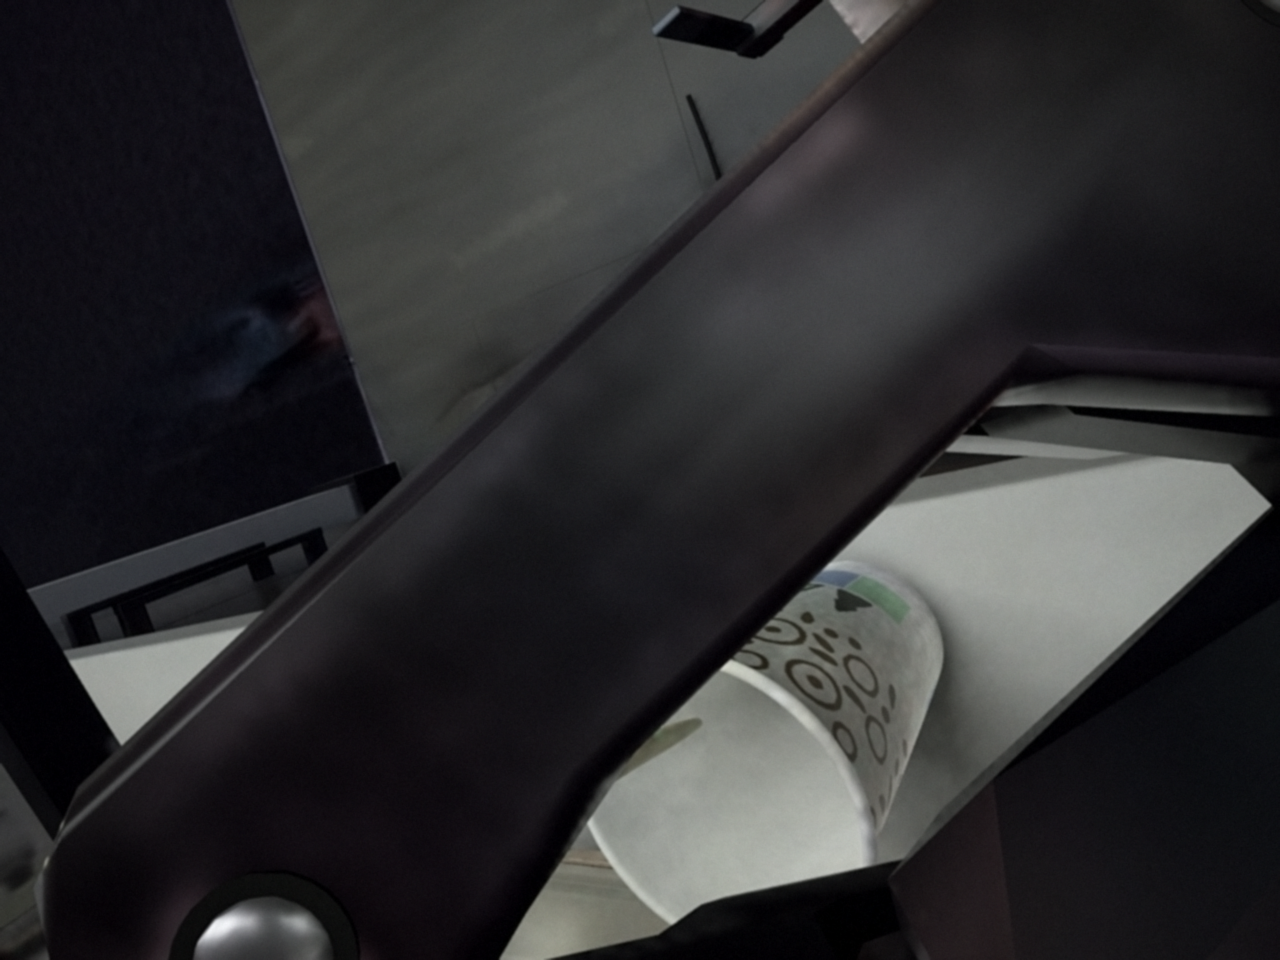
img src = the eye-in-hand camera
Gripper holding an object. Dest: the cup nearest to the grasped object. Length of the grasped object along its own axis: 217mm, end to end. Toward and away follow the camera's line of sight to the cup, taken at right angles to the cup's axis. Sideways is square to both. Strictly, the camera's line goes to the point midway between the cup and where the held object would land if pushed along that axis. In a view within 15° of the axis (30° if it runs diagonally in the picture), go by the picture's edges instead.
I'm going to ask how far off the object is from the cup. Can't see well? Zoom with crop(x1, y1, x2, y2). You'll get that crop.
crop(430, 240, 1150, 960)
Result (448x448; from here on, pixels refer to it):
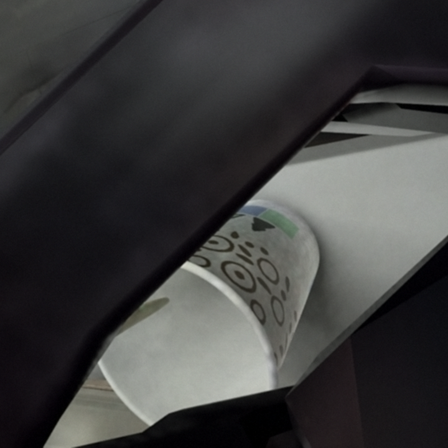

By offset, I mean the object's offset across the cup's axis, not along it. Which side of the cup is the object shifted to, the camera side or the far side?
The camera side, 22.3 mm.

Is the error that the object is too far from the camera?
No

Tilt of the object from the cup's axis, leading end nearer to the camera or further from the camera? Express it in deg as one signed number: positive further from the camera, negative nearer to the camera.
+24
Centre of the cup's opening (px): (173, 355)
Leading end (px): (166, 300)
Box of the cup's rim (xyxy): [93, 264, 268, 442]
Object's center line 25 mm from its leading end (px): (149, 312)
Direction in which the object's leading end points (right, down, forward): [0.30, 0.06, 0.95]
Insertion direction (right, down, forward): [0.53, -0.26, 0.81]
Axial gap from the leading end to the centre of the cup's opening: 4.5 mm
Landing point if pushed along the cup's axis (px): (171, 295)
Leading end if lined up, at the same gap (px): (168, 360)
